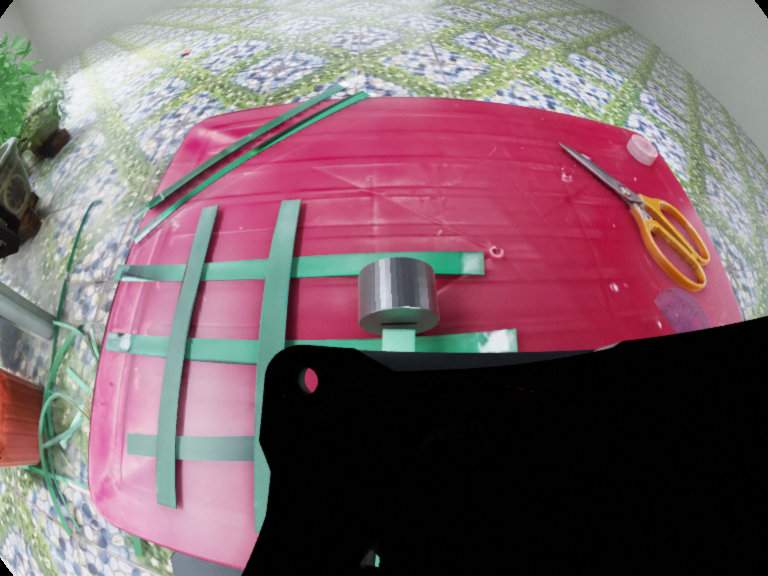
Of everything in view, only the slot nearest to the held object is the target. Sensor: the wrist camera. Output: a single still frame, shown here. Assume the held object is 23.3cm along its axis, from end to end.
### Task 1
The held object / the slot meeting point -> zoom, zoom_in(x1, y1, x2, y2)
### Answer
zoom_in(360, 280, 460, 380)
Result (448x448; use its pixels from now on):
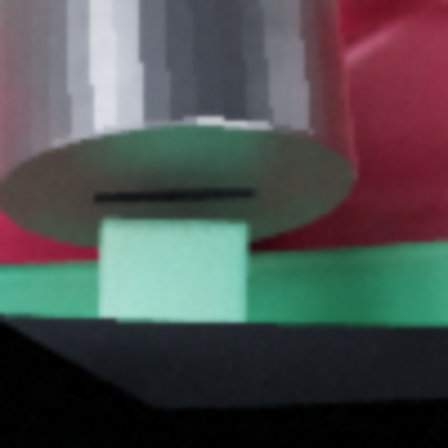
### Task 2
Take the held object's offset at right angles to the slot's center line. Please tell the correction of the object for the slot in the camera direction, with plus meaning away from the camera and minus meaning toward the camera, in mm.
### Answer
+4.0 mm
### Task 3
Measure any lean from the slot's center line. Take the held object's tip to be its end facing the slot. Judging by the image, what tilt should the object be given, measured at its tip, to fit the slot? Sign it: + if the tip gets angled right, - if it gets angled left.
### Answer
-4°
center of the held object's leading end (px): [174, 221]
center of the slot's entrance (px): [175, 195]
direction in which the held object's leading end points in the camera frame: [0.03, -0.90, 0.44]
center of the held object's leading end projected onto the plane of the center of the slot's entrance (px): [172, 183]
